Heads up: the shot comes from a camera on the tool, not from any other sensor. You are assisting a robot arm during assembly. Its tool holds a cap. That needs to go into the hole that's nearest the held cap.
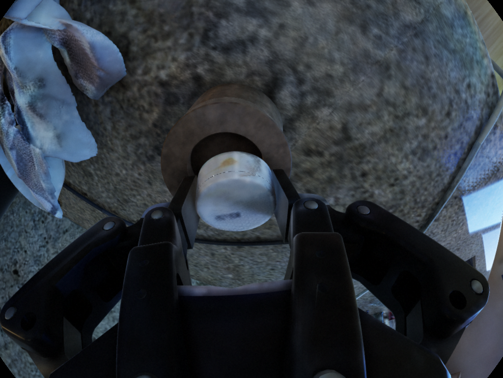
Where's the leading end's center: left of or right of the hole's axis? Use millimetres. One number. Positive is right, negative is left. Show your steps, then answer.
Leading end at [235, 182], hole at [225, 170]
Gap along the axis ≈ 4.9 mm
Pushed straight in, it lands at [235, 178]
Its miss has a component of 9.7 px right
Scale that way ≈ 1.79 px/mm
Offset = 9.7 / 1.79 = 5.4 mm
So: 5.4
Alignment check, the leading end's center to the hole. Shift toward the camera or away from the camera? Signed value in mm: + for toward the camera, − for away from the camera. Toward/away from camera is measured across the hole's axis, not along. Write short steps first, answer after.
Leading end at [235, 182], hole at [225, 170]
Gap along the axis ≈ 4.9 mm
Pushed straight in, it lands at [235, 178]
Its miss has a component of 7.5 px away from the camera
Scale that way ≈ 1.6 px/mm
Offset = 7.5 / 1.6 = 4.7 mm
So: 4.7
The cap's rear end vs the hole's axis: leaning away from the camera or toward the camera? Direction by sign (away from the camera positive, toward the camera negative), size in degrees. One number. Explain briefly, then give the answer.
Leading end at [235, 182]
10 mm back along its center line: [235, 195]
If it were straight, that would be at [235, 192]
The difference has a component of 3.7 px away from the camera
At about 1.67 px/mm, that's 3.7 / 1.67 = 2.2 mm
Its rear end leans asin(2.2 / 10) = 13° that way, so its leading end points toward the camera
So: 13
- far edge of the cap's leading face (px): [234, 207]
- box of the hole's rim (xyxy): [186, 132, 264, 202]
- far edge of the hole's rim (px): [225, 202]
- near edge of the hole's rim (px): [226, 132]
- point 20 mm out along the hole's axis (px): [224, 189]
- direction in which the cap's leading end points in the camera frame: [-0.07, -0.70, 0.71]
